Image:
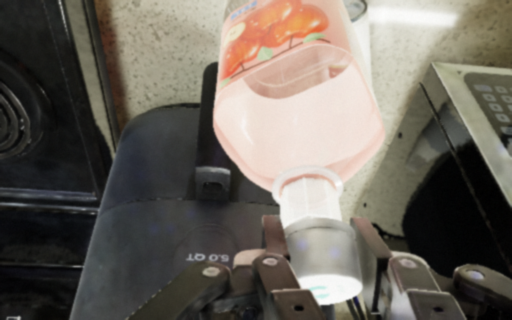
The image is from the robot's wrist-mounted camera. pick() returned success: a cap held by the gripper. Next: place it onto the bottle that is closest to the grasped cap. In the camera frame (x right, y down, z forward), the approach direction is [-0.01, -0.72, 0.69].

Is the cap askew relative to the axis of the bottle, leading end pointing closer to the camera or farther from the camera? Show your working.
If it were straight, the cap would be seen about 58° from end-on
It's seen about 62° from end-on
Its back end leans 62 - 58 = 4° farther from the camera, so its leading end points closer to the camera
Answer: closer

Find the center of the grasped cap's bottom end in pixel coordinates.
(316, 236)

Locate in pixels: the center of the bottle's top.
(311, 231)

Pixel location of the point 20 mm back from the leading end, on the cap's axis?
(321, 283)

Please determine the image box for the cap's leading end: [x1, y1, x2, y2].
[278, 216, 354, 254]

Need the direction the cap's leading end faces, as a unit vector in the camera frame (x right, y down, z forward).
[-0.01, -0.77, 0.64]

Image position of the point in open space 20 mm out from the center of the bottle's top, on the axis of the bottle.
(317, 275)

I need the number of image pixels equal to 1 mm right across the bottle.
2.4

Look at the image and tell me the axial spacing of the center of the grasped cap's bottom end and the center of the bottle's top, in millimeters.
4.3 mm

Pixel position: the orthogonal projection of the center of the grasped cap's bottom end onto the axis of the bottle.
(312, 240)

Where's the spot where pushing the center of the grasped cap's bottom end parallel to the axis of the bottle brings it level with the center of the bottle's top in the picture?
(315, 228)
